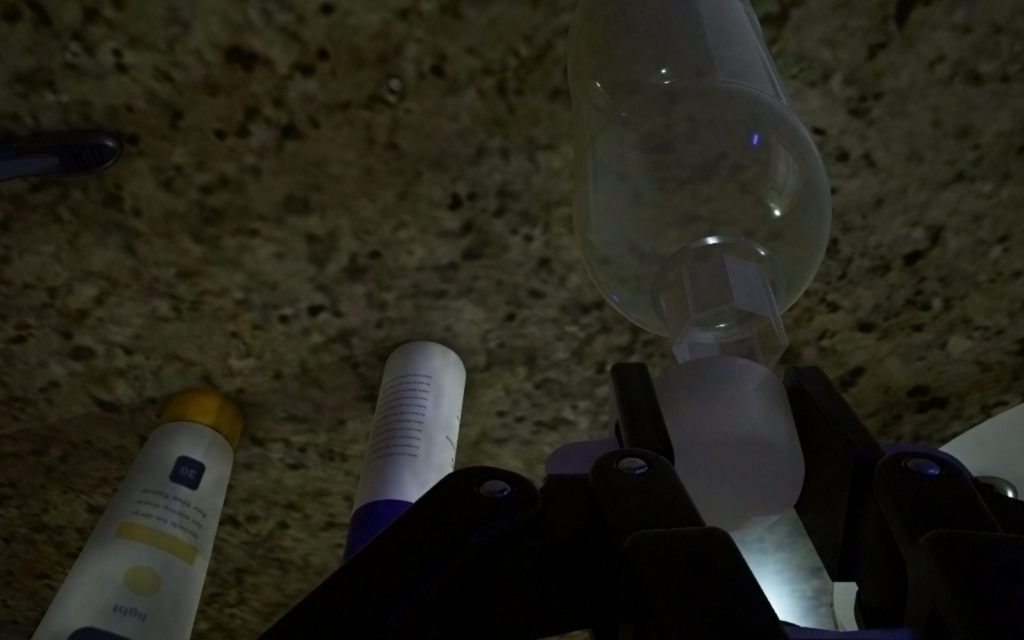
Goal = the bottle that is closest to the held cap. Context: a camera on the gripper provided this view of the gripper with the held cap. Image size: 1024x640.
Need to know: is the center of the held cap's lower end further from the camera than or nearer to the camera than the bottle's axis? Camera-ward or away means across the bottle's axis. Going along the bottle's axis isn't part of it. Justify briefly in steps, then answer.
Leading end at (711, 411), bottle at (730, 346)
Gap along the axis ≈ 15.0 mm
Pushed straight on, it lands at (701, 357)
Its miss has a component of 5.0 px further from the camera
Scale that way ≈ 3.74 px/mm
Offset = 5.0 / 3.74 = 1.3 mm
So: Further
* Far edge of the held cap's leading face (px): (723, 461)
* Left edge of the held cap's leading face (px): (638, 425)
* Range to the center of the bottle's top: 18.6 cm
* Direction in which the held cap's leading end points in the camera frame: [0.04, -0.62, 0.78]
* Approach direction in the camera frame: [0.03, -0.63, 0.77]
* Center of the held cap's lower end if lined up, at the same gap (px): (743, 400)
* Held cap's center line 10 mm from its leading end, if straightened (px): (719, 451)
